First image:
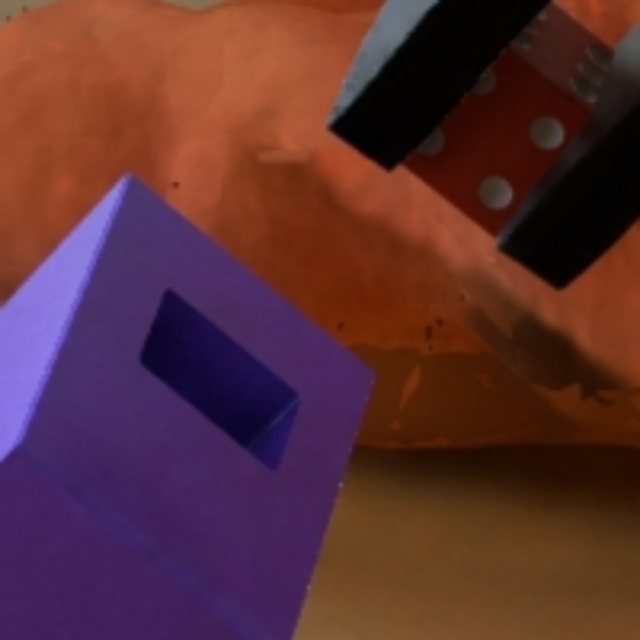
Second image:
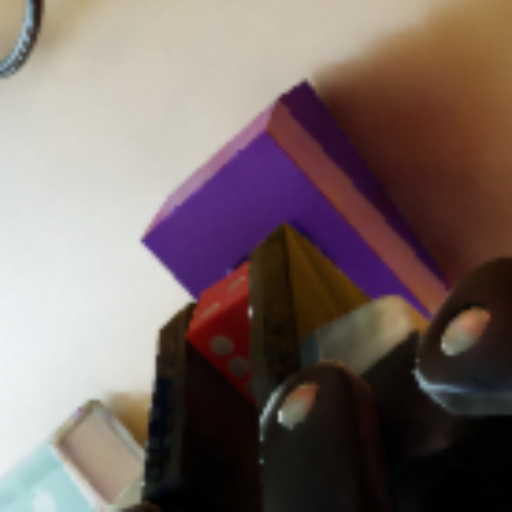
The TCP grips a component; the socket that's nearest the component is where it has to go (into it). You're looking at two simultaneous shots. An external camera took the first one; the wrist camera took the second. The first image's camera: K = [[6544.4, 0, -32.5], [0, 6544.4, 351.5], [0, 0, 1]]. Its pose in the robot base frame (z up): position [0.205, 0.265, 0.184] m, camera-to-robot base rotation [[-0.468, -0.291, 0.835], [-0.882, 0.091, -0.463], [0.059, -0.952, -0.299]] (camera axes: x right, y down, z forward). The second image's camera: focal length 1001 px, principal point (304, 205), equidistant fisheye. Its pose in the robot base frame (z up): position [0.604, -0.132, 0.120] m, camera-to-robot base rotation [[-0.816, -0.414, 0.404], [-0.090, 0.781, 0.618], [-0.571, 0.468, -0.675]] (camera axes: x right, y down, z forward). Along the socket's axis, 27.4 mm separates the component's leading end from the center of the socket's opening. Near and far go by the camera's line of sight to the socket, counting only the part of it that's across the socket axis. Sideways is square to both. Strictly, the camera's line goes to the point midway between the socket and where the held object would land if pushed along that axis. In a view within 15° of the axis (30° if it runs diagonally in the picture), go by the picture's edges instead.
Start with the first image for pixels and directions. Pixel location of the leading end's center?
(456, 166)

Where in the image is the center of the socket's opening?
(220, 378)

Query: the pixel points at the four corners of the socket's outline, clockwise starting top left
(166, 285), (302, 395), (276, 474), (137, 361)

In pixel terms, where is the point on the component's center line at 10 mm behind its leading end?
(526, 85)

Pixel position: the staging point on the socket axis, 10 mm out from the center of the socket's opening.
(293, 303)

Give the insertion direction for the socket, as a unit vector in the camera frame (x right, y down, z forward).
[-0.61, 0.65, 0.45]

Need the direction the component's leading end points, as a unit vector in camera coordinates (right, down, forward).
[-0.55, 0.68, 0.48]

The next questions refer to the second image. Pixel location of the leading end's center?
(271, 305)

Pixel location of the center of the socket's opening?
(289, 279)

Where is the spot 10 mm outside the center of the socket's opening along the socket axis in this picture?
(285, 300)

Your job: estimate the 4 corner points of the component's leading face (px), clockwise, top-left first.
(199, 293), (281, 236), (344, 316), (262, 369)

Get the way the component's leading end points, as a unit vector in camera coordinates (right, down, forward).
[0.06, -0.32, 0.94]

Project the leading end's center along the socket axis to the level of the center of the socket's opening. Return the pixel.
(282, 246)

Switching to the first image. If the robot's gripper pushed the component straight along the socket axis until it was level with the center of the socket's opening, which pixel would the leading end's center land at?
(255, 375)

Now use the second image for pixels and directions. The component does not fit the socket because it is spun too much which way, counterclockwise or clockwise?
clockwise

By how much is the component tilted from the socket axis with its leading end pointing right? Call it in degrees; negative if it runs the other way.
+1

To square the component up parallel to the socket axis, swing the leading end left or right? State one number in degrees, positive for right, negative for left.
-1

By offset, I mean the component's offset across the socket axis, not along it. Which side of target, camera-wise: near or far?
Near.

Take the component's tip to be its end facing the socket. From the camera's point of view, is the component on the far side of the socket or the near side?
The near side

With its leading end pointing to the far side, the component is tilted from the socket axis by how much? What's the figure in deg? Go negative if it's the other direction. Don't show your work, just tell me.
-4

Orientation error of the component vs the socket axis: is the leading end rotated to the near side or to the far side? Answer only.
near side

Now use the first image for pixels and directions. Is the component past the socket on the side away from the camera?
Yes

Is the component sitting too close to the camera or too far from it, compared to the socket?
Too far

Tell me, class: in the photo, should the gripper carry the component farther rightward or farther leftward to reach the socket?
It should carry it farther leftward.

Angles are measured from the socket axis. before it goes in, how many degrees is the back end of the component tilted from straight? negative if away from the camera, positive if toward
+2°

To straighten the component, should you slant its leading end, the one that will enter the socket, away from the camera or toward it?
toward
